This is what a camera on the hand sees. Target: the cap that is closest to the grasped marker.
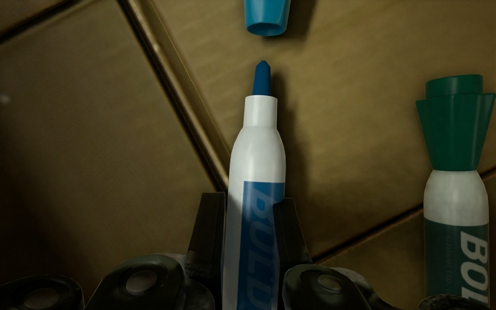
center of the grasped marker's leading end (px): (263, 61)
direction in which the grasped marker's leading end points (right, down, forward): [0.05, -1.00, 0.03]
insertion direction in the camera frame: [0.05, -1.00, -0.07]
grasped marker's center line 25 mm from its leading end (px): (259, 140)
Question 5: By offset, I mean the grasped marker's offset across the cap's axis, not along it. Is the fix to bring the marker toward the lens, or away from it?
Toward the lens, 2.3 mm.
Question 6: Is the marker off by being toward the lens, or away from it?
Away from the lens, 2.3 mm.
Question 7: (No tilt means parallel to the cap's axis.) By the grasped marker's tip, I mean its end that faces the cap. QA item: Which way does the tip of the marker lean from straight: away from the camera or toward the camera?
The tip leans 6.1° away from the camera.
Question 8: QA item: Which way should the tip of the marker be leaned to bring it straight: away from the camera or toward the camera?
The tip should be leaned 6.1° toward the camera.
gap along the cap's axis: 8.9 mm
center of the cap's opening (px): (265, 29)
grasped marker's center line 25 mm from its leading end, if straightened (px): (259, 140)
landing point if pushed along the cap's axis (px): (264, 32)
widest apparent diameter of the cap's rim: 36 px
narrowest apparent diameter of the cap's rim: 12 px
